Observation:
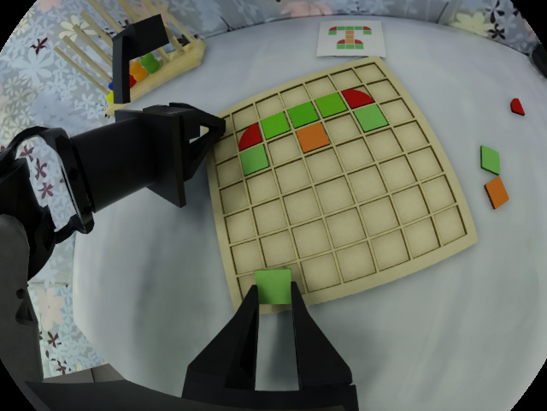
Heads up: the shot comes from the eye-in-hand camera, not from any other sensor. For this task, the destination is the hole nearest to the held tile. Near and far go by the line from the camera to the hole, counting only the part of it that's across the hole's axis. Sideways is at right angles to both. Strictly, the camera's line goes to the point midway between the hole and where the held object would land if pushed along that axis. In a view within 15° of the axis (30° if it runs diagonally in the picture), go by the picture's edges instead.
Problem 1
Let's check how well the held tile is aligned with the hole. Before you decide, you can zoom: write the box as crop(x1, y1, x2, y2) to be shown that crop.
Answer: crop(240, 220, 340, 320)
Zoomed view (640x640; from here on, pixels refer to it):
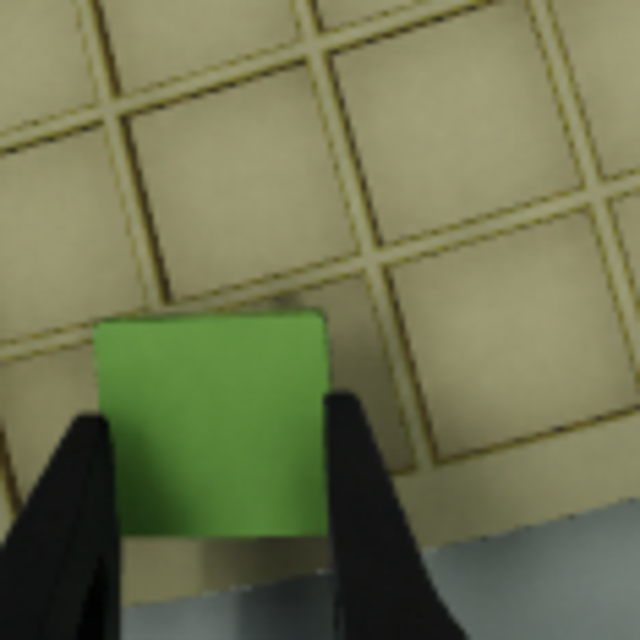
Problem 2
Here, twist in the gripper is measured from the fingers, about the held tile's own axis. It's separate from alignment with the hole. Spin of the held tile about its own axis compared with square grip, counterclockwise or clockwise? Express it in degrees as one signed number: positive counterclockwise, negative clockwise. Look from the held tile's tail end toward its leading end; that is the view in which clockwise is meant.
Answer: 1
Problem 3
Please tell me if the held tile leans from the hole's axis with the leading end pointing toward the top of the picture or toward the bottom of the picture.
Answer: Up
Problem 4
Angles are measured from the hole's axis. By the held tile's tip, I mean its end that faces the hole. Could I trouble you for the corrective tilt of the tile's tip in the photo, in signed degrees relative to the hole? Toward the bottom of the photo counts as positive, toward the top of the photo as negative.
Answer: +11°
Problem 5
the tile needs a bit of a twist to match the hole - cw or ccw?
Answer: ccw
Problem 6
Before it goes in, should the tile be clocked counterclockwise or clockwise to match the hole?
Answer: counterclockwise
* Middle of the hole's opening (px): [289, 395]
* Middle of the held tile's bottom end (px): [220, 421]
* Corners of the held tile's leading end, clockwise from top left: [99, 315], [327, 305], [341, 523], [117, 528]
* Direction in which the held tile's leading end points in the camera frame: [0.14, 0.10, 0.99]
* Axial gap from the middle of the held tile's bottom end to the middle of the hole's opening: 26.9 mm
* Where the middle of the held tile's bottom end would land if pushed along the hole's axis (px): [284, 391]
